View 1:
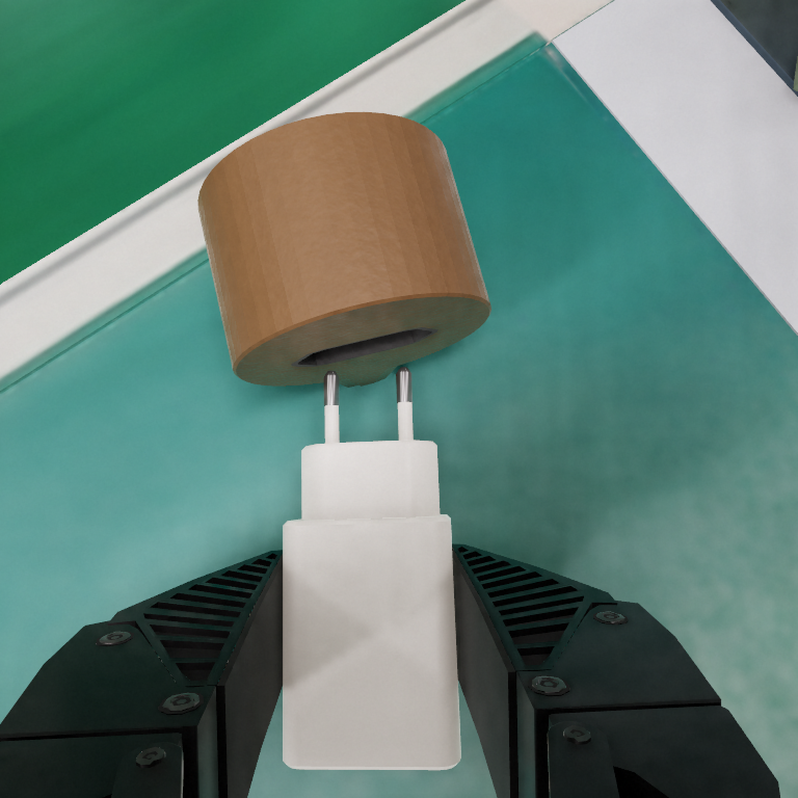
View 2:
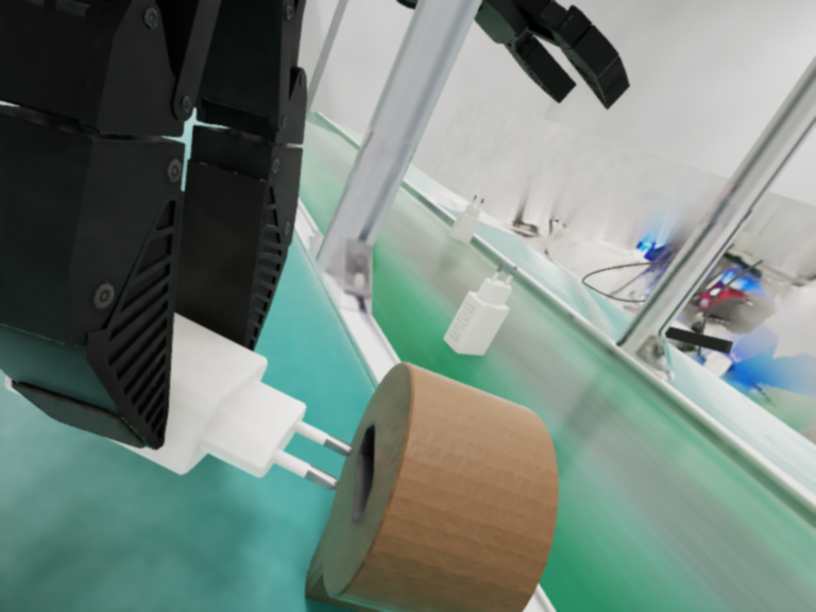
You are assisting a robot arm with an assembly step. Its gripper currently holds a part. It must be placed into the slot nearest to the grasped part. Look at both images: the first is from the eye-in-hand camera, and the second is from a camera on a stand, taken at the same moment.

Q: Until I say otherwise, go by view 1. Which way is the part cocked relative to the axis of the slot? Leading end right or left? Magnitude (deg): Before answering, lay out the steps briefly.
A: Leading end at (367, 369)
50 mm back along its center line: (371, 572)
If it were straight, that would be at (416, 565)
The difference has a component of 44.8 px left
At about 4.15 px/mm, that's 44.8 / 4.15 = 10.8 mm
Its back end leans asin(10.8 / 50) = 12° that way, so its leading end points right
Final answer: Right, 12°

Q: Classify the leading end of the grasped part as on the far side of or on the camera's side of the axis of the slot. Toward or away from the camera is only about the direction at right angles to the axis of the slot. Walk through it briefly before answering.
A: View 1: leading end at (367, 369), slot at (365, 347)
View 2: leading end at (344, 468), slot at (364, 467)
Let g be the gap along the axis, d the offset away from view 1's camera, and s the offset to the right in view 1
s ≈ -0.9 mm
In view 1 it looks 5.5 mm out along the axis: 0.97 g + 0.25 d = 5.5
In view 2 it looks 1.8 mm across the axis (down is positive): 0.8 d + 0.6 s = 1.8
Solving: g = 4.9 mm, d = 2.9 mm
Final answer: Far side

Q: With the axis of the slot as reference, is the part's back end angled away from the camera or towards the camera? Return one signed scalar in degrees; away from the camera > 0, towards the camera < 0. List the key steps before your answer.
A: If it were straight, the part would be seen about 78° from end-on
It's seen about 78° from end-on
Its back end leans 78 - 78 = 0°
Final answer: 0

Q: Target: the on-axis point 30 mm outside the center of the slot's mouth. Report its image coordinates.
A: (394, 463)

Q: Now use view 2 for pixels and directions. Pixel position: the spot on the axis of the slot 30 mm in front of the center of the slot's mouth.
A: (264, 435)

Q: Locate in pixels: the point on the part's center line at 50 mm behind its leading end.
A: (191, 392)

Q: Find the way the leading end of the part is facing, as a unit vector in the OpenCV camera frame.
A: [0.90, 0.44, 0.00]

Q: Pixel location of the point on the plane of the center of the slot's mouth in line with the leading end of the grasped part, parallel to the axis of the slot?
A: (360, 473)

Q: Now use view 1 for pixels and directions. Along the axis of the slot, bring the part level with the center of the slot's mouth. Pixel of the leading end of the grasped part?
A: (362, 351)

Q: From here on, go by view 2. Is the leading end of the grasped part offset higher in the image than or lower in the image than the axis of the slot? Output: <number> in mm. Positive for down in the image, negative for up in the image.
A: 1.8

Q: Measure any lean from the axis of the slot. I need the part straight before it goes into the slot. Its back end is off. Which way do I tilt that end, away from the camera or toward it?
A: Toward the camera.

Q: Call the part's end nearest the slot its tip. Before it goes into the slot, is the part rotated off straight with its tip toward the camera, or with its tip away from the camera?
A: It's rotated with its tip toward the camera.
